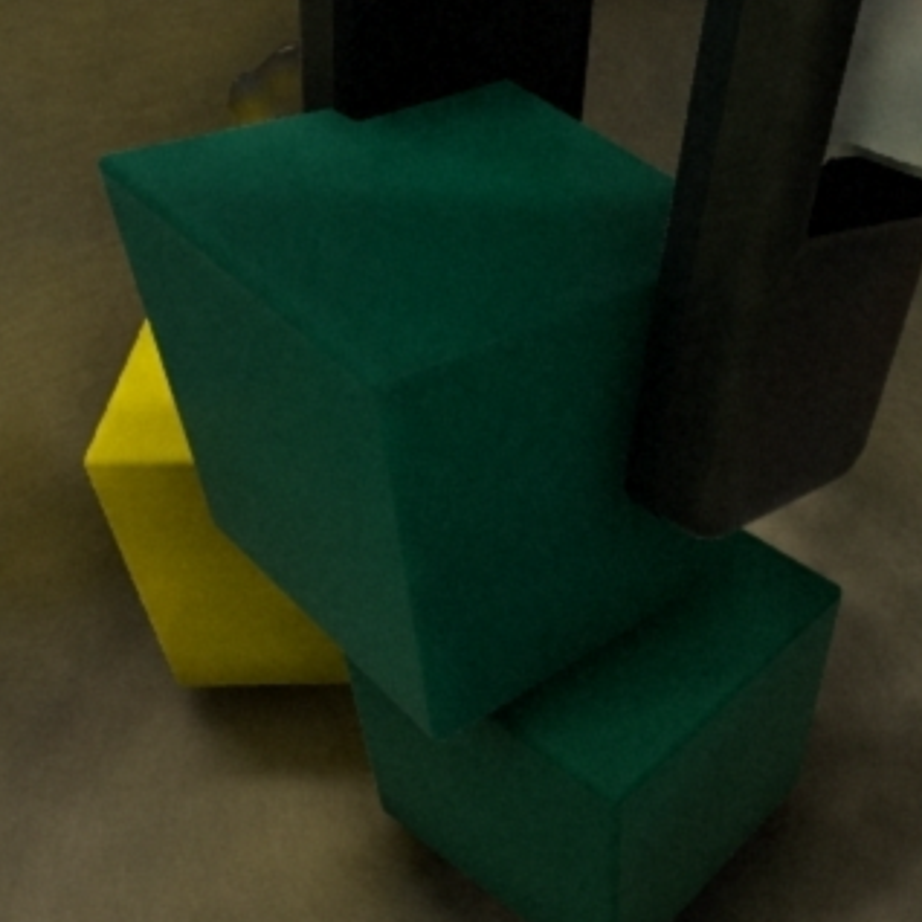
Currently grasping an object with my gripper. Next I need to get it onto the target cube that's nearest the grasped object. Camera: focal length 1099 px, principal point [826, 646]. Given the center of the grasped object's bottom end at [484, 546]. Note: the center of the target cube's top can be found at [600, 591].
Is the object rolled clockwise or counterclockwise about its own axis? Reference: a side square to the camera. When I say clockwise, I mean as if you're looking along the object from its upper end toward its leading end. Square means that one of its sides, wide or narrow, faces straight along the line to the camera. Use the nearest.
Counterclockwise

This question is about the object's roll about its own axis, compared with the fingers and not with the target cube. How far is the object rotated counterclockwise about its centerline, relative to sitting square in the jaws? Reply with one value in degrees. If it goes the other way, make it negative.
-5
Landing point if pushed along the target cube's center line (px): [485, 551]

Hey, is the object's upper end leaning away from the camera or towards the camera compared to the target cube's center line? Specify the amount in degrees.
0°

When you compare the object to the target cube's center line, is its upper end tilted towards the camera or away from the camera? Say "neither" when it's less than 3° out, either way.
neither

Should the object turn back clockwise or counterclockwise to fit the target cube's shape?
counterclockwise
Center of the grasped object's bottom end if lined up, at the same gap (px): [600, 585]

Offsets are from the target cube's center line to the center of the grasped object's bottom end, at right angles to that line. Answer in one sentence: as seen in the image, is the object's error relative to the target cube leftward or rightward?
Its error is leftward.

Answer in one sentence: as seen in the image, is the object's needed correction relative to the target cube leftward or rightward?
Its needed correction is rightward.
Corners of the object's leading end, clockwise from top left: [211, 525], [518, 397], [738, 565], [438, 749]
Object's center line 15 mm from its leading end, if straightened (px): [469, 391]
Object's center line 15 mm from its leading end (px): [470, 390]

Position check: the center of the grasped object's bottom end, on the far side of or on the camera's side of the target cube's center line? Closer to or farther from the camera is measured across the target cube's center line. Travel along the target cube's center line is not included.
Far side
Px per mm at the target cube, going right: 12.6

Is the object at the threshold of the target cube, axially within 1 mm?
Yes
